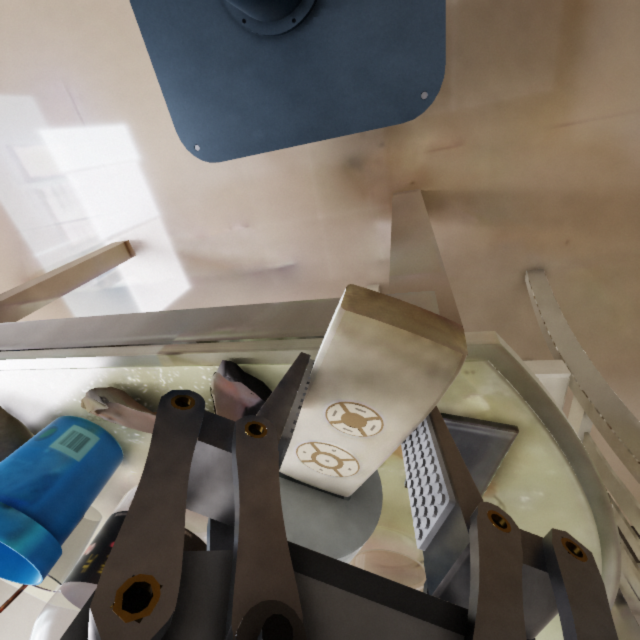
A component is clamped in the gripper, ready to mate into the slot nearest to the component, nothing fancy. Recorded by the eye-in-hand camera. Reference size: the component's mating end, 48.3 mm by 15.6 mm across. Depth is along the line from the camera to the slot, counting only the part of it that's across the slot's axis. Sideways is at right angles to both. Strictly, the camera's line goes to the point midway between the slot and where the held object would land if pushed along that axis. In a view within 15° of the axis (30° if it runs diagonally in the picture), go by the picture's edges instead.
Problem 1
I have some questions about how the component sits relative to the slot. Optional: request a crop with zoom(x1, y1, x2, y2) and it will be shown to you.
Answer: zoom(150, 230, 500, 580)
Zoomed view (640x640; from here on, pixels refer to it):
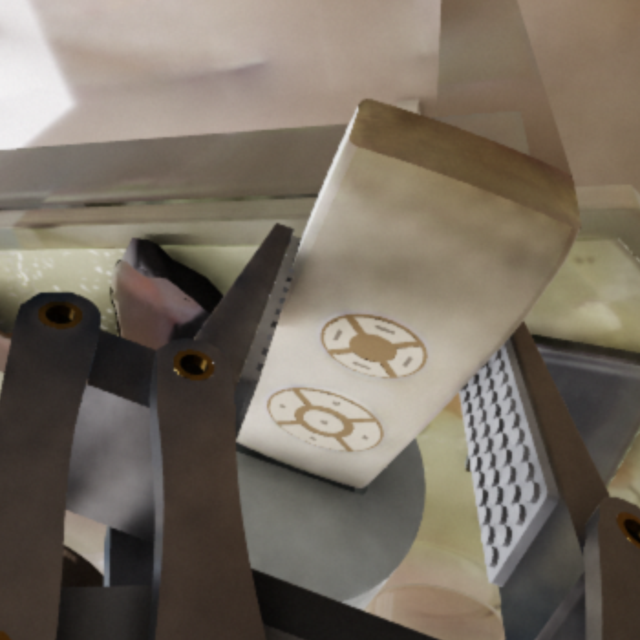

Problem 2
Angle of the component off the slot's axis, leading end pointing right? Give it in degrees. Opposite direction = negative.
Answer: -3

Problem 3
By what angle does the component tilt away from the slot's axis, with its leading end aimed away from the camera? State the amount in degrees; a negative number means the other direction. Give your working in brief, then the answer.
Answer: If it were straight, the component would be seen about 33° from end-on
It's seen about 26° from end-on
Its rear end leans 33 - 26 = 7° closer to the camera, so its leading end points farther from the camera
Answer: +7

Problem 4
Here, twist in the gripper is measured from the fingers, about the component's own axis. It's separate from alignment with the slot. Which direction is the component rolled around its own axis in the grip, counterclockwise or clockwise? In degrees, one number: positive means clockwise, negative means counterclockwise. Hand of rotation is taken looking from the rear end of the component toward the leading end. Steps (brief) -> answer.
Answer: Across its leading end, its midline runs from (246, 428) to (349, 467)
Square in the fingers, that would run from (246, 428) to (349, 467)
So it's rolled about 0°
Answer: 0

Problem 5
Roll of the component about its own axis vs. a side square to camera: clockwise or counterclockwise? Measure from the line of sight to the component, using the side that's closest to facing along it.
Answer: Counterclockwise

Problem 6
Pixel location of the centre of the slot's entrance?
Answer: (299, 449)

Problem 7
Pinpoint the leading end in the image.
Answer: (298, 447)

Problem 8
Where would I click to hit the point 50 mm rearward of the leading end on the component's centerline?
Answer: (342, 374)

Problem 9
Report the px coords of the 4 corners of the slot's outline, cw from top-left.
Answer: (238, 404), (371, 450), (366, 496), (223, 447)

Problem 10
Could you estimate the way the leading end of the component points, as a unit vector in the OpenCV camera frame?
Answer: [-0.26, 0.71, 0.65]

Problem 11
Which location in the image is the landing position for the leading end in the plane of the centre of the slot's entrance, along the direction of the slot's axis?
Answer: (296, 452)
